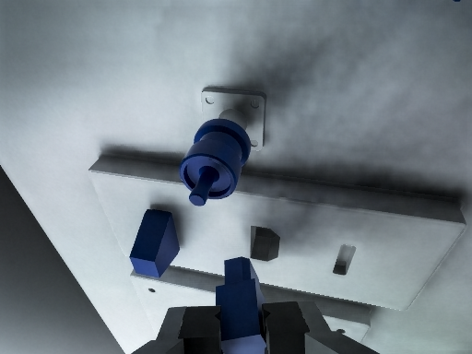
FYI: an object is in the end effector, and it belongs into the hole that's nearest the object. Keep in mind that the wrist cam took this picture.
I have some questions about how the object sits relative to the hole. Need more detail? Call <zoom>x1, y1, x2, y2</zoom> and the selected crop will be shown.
<zoom>130, 144, 340, 354</zoom>
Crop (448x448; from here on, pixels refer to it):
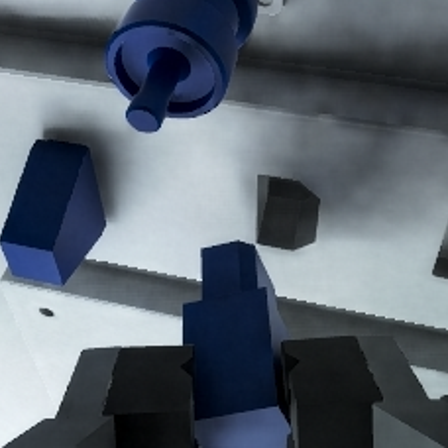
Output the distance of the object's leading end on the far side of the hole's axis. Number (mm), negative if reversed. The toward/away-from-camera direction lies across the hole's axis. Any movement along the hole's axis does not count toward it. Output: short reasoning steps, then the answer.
Leading end at (240, 272), hole at (284, 215)
Gap along the axis ≈ 9.1 mm
Pushed straight in, it lands at (251, 226)
Its miss has a component of 18.7 px away from the camera
Scale that way ≈ 3.58 px/mm
Offset = 18.7 / 3.58 = 5.2 mm
Final answer: +5.2
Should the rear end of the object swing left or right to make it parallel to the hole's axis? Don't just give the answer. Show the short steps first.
Leading end at (240, 272)
20 mm back along its center line: (249, 399)
If it were straight, that would be at (210, 397)
The difference has a component of 38.1 px right
At about 7.33 px/mm, that's 38.1 / 7.33 = 5.2 mm
Its rear end leans asin(5.2 / 20) = 15° that way, so its leading end points left
Final answer: left
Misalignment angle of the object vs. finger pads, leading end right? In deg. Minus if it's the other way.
0
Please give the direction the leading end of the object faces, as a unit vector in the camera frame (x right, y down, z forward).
[-0.04, -0.63, 0.78]
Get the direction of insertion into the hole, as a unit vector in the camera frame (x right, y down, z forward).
[0.23, -0.63, 0.74]
